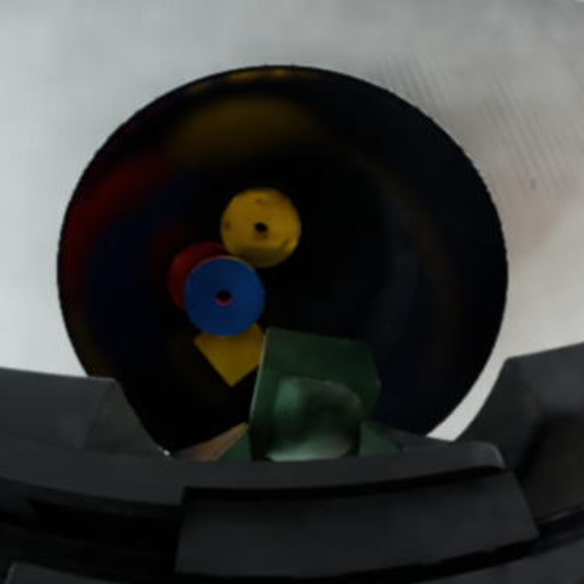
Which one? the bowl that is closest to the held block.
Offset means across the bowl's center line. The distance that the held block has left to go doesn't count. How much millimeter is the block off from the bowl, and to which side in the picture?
11.6 mm to the right
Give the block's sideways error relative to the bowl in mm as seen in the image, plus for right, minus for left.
+11.6 mm
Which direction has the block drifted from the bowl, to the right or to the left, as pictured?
It has drifted to the right.
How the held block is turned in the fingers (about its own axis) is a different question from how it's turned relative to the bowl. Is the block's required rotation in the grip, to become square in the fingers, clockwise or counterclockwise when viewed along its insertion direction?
Counterclockwise
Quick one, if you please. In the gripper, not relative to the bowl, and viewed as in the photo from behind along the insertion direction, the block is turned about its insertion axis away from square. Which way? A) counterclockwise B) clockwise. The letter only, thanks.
B
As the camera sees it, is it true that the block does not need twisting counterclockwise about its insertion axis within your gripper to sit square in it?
No
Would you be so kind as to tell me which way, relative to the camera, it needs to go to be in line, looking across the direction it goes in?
Toward the camera
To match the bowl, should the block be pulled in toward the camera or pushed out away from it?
Pulled in
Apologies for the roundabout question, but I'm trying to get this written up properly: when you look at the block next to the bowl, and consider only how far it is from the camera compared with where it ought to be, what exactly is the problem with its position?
It's too far from the camera
